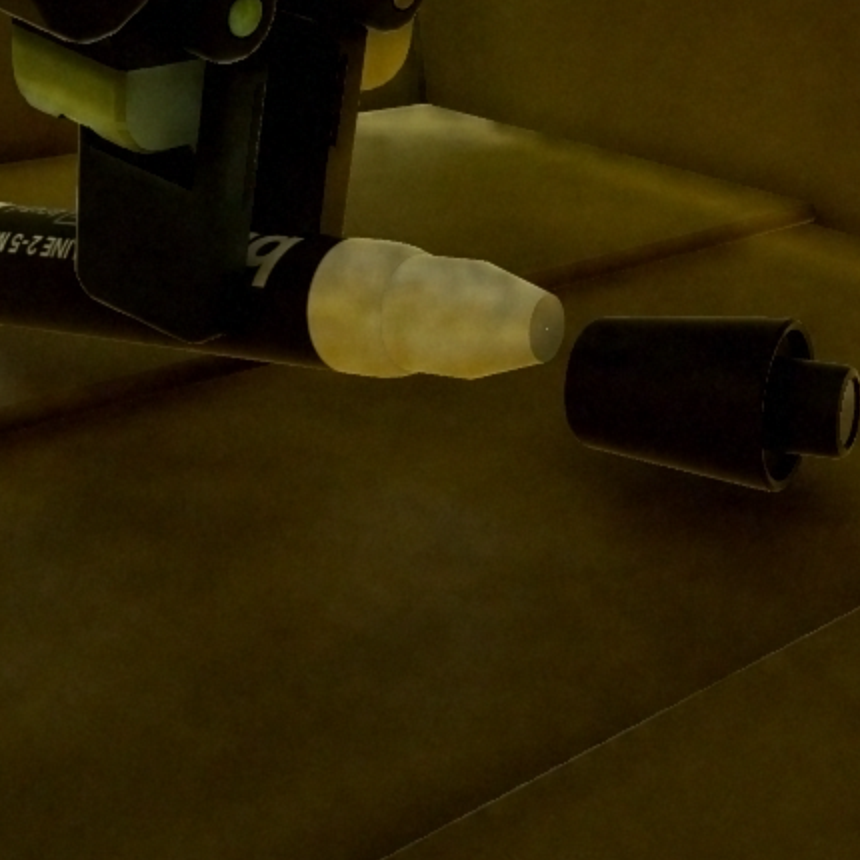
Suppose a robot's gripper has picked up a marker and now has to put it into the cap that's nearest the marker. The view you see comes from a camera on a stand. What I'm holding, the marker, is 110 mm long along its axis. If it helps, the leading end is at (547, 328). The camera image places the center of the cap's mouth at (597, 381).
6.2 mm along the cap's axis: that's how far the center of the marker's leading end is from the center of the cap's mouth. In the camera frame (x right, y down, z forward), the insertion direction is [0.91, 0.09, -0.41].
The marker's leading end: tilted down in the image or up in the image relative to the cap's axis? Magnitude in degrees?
down, 1 deg
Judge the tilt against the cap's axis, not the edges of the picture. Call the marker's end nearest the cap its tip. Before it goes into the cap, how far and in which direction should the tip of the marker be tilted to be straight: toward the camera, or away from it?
2° away from the camera
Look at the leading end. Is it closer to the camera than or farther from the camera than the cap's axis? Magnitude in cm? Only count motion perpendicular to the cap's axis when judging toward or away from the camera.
closer, 0.2 cm
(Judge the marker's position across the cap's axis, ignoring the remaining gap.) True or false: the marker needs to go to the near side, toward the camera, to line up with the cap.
False
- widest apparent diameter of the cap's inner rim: 126 px
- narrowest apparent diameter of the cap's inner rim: 56 px
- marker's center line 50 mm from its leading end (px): (228, 290)
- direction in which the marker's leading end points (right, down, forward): [0.89, 0.10, -0.43]
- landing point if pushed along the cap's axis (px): (594, 333)
